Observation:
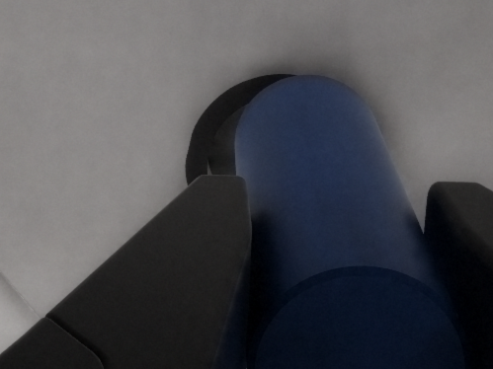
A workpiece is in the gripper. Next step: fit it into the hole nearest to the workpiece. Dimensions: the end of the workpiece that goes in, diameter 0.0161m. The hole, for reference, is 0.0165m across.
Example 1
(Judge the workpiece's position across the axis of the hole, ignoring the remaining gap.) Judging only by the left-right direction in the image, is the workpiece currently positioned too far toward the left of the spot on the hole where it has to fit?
No
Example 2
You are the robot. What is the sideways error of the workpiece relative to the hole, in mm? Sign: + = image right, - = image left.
+3.6 mm
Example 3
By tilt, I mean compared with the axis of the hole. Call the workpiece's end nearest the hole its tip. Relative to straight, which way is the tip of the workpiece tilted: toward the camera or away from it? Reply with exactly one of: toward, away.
toward
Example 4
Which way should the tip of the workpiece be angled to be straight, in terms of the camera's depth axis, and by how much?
Away from the camera, 5°
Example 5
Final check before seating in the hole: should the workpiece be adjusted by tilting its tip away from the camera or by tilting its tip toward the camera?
It should be adjusted by tilting its tip 5° away from the camera.
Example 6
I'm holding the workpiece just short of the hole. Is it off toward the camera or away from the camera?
It's off toward the camera.
